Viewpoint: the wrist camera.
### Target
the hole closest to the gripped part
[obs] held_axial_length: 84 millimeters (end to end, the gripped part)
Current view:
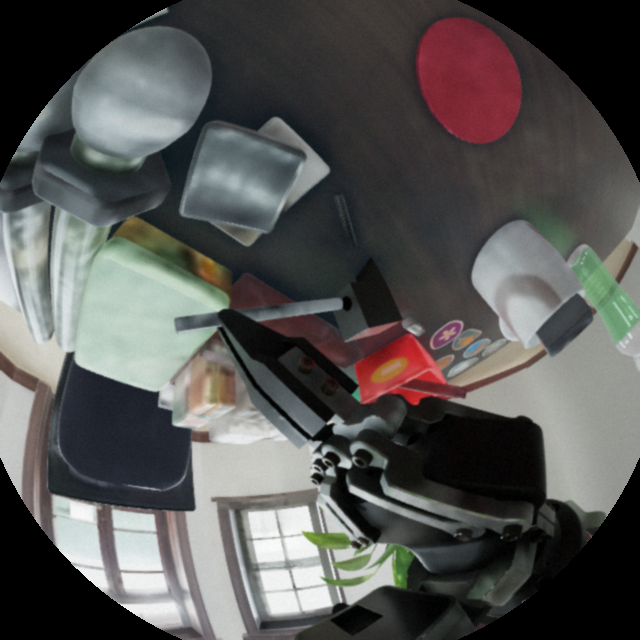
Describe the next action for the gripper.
Move the gripped part 4 mm further from the camera. Then push it straight in.
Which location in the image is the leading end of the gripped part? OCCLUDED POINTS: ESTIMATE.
(339, 303)
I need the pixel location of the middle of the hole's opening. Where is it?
(346, 303)
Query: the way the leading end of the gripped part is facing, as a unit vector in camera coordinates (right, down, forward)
[0.81, -0.13, 0.58]
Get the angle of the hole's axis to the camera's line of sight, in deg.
48 degrees
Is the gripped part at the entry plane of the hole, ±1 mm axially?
no
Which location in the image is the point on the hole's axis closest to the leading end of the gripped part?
(335, 304)
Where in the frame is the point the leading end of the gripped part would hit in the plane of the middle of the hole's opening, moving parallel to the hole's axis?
(351, 302)
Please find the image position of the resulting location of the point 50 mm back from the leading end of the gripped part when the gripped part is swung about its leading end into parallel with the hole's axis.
(252, 314)
